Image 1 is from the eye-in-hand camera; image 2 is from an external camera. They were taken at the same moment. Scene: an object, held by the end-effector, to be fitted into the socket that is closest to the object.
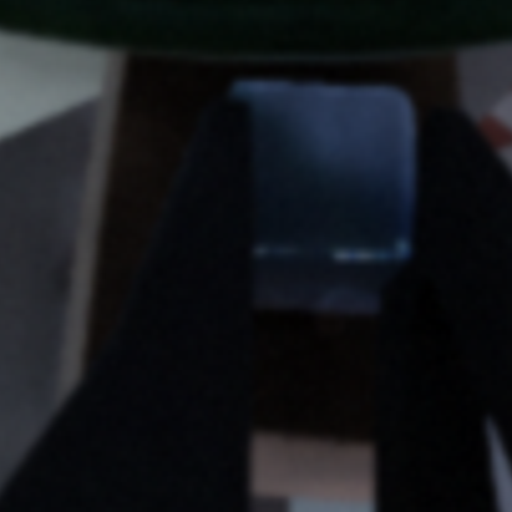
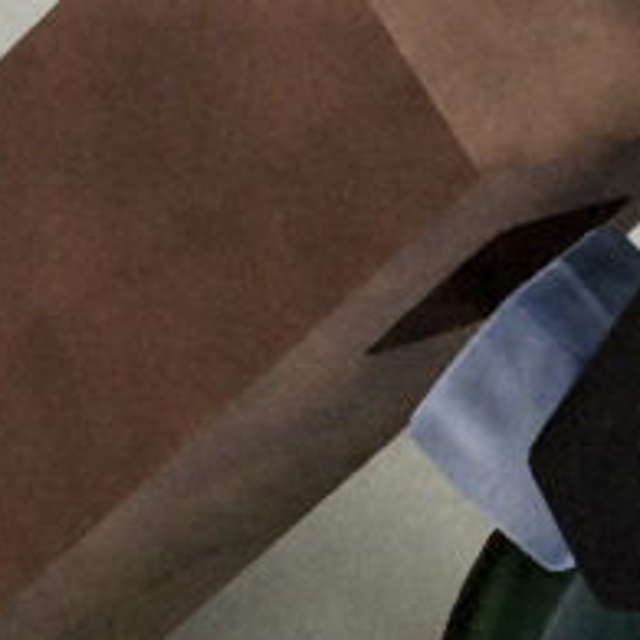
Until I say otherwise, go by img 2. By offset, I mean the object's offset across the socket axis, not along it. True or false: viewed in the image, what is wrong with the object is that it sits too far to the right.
False
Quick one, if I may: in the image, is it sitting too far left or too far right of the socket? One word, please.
left
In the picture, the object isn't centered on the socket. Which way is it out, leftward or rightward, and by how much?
Leftward, 2 mm
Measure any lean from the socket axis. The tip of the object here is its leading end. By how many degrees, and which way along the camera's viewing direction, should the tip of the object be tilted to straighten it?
7.7° away from the camera
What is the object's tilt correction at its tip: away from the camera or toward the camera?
The tip needs 7.7° away from the camera.
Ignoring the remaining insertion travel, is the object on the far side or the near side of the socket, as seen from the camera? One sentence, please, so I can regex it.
It is on the near side.
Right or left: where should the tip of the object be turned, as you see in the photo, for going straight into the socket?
right
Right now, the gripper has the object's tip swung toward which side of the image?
Left
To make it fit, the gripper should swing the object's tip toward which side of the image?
Right
